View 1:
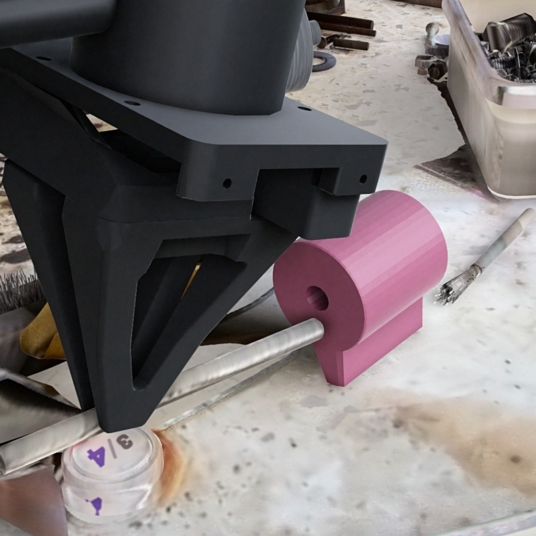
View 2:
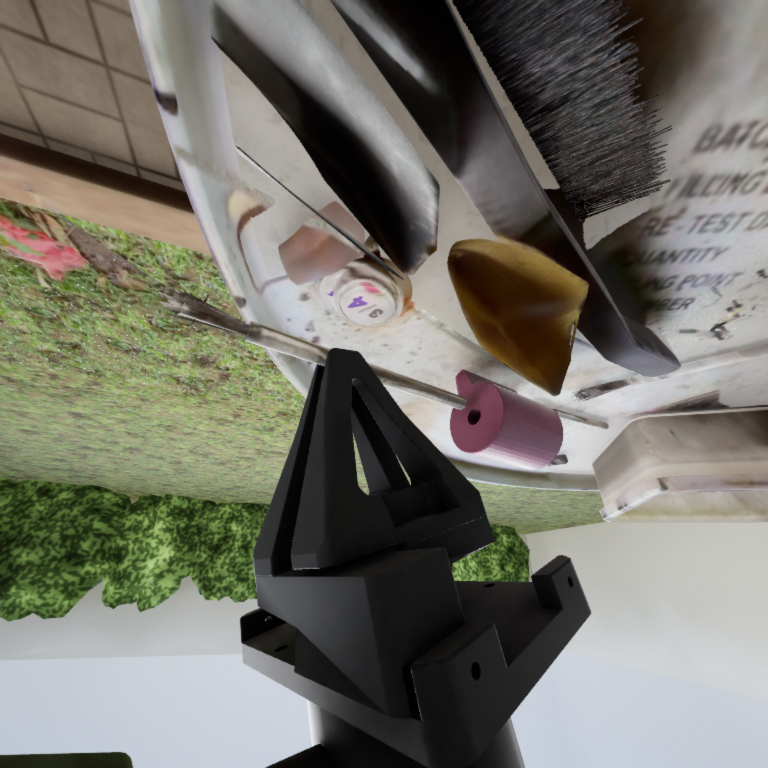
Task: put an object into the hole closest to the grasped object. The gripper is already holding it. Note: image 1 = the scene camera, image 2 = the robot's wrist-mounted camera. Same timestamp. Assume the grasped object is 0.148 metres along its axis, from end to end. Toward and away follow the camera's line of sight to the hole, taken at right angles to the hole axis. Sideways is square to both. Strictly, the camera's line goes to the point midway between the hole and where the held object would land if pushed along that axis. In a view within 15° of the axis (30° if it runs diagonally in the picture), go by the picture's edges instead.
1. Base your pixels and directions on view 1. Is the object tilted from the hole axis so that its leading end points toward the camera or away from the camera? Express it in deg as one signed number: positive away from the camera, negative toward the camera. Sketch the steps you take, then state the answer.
If it were straight, the object would be seen about 51° from end-on
It's seen about 54° from end-on
Its tail end leans 54 - 51 = 3° away from the camera, so its leading end points toward the camera
Answer: -3
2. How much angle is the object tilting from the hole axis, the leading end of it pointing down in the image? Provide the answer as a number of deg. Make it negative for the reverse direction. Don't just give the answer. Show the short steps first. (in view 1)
Leading end at (318,327)
50 mm back along its center line: (199,375)
If it were straight, that would be at (216,399)
The difference has a component of 29.4 px up in the image
At about 3.22 px/mm, that's 29.4 / 3.22 = 9.1 mm
Its tail end leans asin(9.1 / 50) = 10° that way, so its leading end points down in the image
Answer: 10
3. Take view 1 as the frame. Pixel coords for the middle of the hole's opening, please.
(317,298)
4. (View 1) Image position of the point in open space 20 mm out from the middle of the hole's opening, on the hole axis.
(278,324)
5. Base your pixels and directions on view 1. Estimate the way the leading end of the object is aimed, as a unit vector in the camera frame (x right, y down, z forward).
[0.77, -0.27, 0.57]
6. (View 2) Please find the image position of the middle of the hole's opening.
(474,416)
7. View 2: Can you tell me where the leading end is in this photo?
(463,403)
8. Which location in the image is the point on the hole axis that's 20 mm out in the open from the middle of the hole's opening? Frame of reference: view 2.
(446,407)
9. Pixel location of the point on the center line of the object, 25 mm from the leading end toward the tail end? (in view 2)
(433,392)
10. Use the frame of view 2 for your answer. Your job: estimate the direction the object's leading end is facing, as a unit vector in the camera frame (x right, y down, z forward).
[0.77, 0.27, 0.58]
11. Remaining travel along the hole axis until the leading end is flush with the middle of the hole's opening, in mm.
3.5 mm
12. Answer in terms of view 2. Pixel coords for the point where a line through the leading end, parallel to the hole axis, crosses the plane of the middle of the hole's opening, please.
(467,405)
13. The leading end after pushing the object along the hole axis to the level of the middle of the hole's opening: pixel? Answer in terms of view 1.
(325,323)
